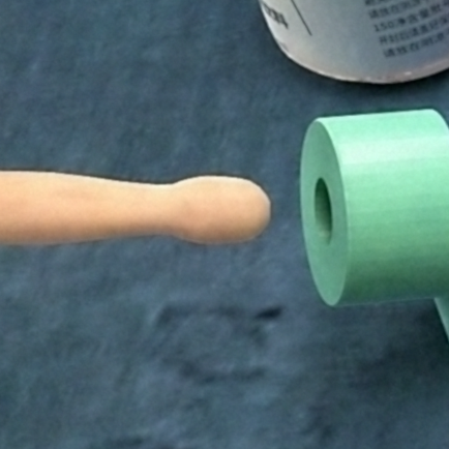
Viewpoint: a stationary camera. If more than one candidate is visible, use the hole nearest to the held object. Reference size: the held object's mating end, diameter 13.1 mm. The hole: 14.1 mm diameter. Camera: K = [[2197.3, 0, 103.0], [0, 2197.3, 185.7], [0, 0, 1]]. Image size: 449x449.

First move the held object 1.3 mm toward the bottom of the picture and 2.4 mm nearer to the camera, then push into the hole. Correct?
No. That move goes the wrong way. Swing the held object's rear end 6 deg toward the bottom of the picture and 15 deg nearer to the camera, pivoting on its leading end. Move the held object 1.3 mm toward the bottom of the picture and 2.4 mm further from the camera. Then slide it straight in.
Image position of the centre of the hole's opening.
(323, 213)
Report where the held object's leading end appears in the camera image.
(269, 210)
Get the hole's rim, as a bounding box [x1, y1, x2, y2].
[314, 177, 332, 248]
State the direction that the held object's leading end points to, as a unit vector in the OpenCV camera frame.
[0.99, 0.01, -0.12]
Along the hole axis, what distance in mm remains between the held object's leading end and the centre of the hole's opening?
11.2 mm
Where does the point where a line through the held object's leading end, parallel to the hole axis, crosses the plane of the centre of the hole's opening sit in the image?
(325, 206)
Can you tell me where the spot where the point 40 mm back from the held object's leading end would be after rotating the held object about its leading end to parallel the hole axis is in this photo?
(66, 228)
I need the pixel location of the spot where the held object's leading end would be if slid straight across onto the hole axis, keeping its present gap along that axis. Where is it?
(267, 217)
